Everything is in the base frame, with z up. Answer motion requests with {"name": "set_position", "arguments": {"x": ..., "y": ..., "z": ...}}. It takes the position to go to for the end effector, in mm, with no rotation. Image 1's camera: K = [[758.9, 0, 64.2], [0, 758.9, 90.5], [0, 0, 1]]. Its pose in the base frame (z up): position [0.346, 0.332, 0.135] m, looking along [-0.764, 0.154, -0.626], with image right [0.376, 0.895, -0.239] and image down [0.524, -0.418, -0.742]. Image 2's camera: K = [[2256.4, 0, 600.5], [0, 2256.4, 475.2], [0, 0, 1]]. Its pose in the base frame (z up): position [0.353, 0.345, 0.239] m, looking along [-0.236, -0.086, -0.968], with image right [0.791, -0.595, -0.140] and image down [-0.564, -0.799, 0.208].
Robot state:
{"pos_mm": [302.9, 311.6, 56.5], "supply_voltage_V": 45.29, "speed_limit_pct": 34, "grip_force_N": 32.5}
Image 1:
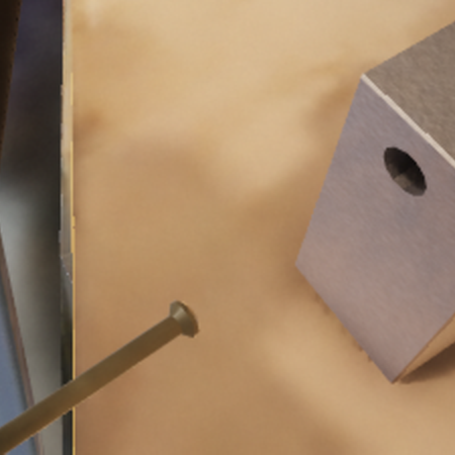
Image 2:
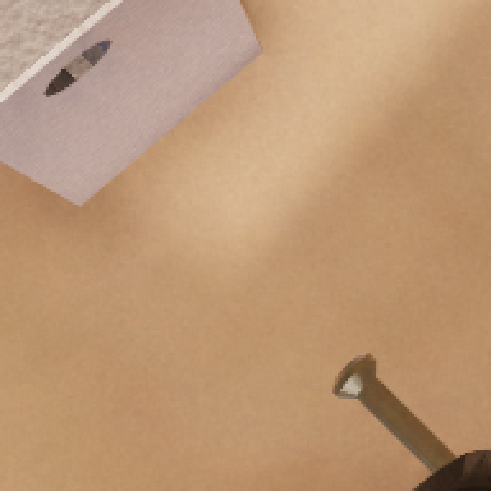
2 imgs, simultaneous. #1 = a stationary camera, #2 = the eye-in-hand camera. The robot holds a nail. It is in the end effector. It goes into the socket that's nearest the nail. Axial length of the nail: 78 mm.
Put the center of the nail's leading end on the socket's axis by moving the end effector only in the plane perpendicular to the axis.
{"name": "set_position", "arguments": {"x": 302.9, "y": 311.6, "z": 58.8}}
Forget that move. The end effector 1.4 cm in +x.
{"name": "set_position", "arguments": {"x": 316.9, "y": 311.6, "z": 56.5}}
